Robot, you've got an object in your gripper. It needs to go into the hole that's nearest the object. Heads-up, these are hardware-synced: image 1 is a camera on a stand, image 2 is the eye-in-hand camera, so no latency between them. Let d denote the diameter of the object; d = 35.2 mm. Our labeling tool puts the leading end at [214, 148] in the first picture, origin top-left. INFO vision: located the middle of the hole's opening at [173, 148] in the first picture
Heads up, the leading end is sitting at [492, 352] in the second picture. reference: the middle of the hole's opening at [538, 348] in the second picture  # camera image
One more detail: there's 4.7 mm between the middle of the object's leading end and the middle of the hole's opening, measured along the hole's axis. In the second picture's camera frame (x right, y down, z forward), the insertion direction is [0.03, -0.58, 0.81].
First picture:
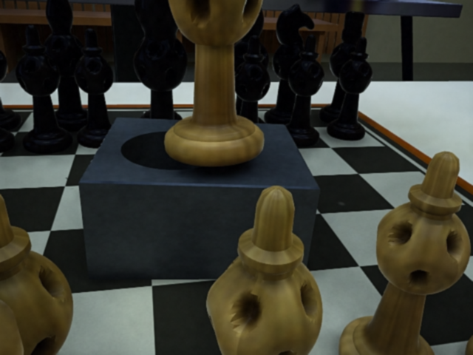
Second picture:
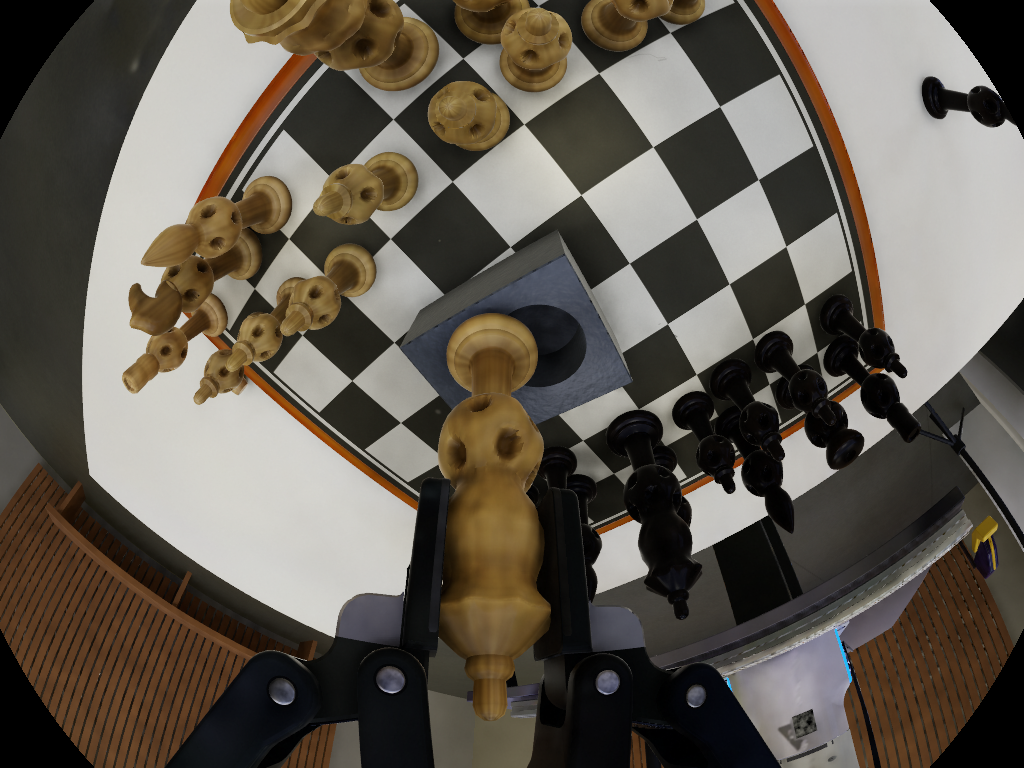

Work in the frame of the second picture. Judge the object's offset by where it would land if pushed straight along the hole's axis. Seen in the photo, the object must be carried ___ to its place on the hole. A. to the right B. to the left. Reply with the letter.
A

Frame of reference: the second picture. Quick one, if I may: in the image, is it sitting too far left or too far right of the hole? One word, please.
left

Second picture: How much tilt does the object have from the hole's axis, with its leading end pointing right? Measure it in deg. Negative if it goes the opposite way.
-4

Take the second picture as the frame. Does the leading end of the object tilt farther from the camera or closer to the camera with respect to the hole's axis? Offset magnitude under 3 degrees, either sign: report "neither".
neither

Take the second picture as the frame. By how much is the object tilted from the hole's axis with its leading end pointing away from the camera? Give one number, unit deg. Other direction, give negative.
1
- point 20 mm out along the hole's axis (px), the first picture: [173, 97]
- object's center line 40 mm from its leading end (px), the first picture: [211, 30]
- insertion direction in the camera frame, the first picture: [-0.07, 0.90, 0.43]
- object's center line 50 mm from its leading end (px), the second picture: [492, 441]
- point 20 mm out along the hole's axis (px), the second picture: [540, 376]
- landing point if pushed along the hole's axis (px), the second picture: [493, 346]
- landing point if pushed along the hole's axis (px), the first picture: [213, 160]

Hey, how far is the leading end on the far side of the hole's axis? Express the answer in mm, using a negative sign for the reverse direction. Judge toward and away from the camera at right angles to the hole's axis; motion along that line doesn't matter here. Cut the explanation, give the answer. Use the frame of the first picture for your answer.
-10.2

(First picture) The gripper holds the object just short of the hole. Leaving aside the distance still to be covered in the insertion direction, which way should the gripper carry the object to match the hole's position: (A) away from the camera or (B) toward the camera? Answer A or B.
A

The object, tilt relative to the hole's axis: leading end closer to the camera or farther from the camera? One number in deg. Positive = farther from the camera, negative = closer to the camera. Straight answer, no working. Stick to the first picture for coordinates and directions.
-2

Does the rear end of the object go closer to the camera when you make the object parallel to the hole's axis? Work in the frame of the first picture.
yes
